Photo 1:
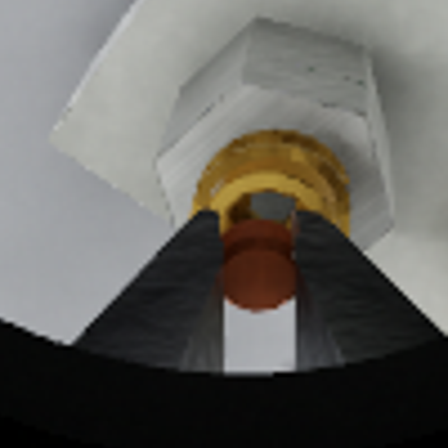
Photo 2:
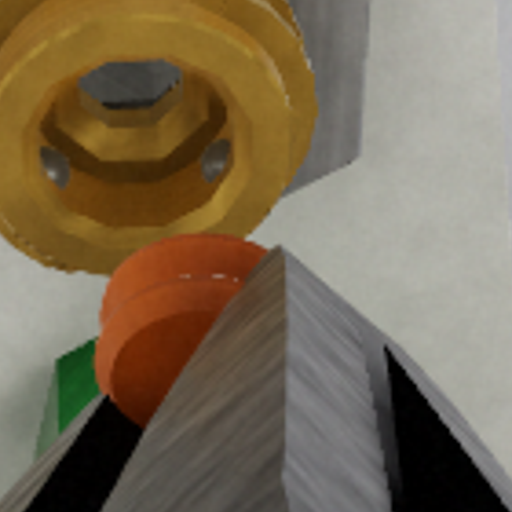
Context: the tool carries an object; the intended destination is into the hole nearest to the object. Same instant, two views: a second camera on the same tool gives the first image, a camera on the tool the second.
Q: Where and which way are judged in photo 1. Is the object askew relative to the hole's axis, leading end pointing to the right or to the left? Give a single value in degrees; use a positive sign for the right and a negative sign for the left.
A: -5.4
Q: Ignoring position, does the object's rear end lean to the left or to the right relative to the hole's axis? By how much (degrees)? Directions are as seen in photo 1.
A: Right, 5.4°
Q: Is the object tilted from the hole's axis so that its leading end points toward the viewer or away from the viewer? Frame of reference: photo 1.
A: Toward
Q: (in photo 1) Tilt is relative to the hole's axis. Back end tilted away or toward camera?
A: away
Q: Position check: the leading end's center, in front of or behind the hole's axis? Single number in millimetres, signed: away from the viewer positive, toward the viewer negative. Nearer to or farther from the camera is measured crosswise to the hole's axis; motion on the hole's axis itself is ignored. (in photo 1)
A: -3.8
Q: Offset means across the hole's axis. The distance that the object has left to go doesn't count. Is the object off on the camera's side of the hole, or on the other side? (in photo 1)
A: the camera's side
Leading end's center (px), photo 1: (257, 251)
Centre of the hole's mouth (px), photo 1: (268, 234)
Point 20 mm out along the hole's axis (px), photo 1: (258, 305)
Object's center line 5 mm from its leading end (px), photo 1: (258, 272)
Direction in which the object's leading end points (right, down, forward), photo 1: [-0.02, -0.50, 0.87]
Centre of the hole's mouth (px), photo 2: (137, 155)
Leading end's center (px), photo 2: (205, 303)
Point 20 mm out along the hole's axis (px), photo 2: (158, 360)
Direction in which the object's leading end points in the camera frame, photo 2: [0.05, -0.56, 0.82]
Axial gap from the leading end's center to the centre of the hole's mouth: 12.4 mm
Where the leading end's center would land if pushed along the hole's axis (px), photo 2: (187, 183)
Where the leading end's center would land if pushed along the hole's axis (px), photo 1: (264, 210)
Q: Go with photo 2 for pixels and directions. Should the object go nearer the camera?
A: Yes
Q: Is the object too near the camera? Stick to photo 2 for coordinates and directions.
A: No
